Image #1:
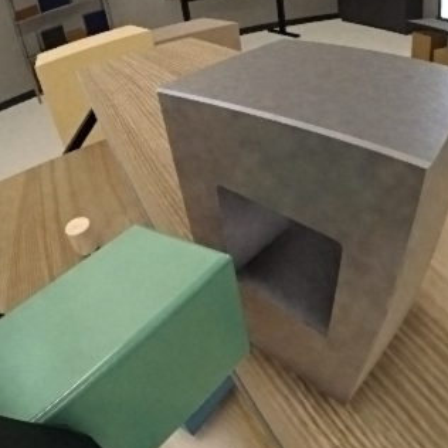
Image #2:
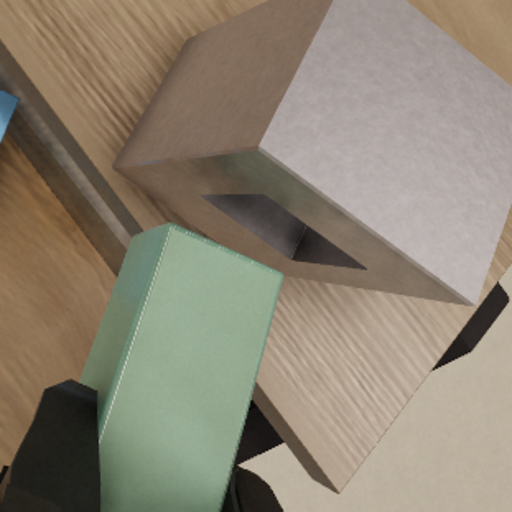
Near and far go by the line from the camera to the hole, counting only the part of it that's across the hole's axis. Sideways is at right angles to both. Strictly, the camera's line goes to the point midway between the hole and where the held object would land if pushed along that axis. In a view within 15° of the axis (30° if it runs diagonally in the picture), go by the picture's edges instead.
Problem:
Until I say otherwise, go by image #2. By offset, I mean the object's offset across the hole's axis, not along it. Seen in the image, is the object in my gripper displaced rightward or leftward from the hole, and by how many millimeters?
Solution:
Leftward, 13.5 mm
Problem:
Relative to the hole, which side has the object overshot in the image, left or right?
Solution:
Left
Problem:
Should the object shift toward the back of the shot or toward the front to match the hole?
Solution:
Toward the back
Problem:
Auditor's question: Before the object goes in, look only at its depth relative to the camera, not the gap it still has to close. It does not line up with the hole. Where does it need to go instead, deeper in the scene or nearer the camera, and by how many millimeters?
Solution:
Deeper in the scene, 2.3 mm
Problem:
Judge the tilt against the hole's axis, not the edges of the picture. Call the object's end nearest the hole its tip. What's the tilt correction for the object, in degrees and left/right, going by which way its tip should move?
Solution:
9° right
